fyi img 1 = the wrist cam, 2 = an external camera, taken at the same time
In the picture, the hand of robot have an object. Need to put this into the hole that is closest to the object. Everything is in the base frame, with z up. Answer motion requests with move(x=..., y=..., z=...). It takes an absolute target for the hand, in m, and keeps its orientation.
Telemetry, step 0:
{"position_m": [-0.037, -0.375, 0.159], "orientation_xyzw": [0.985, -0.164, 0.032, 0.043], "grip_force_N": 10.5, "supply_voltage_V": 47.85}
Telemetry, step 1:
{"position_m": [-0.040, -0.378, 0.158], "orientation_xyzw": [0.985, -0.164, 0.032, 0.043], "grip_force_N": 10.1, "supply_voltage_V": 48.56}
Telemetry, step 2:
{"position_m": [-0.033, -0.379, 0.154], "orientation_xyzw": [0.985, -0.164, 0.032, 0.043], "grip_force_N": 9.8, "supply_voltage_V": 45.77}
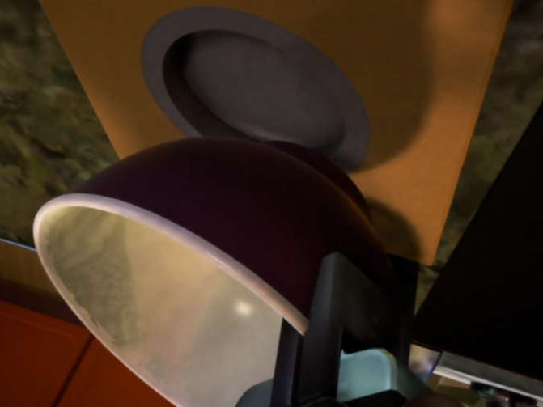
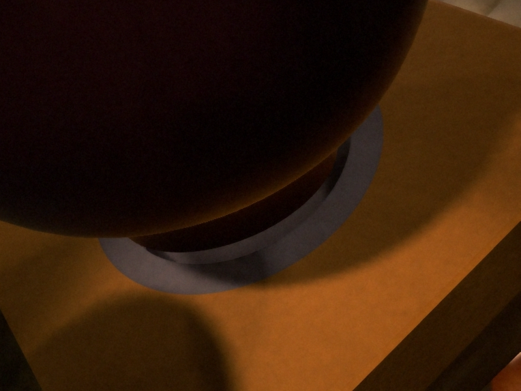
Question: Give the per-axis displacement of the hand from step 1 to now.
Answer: [0.007, -0.001, -0.004]
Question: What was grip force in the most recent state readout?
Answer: 9.8 N
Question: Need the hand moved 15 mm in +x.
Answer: move(x=-0.018, y=-0.379, z=0.154)
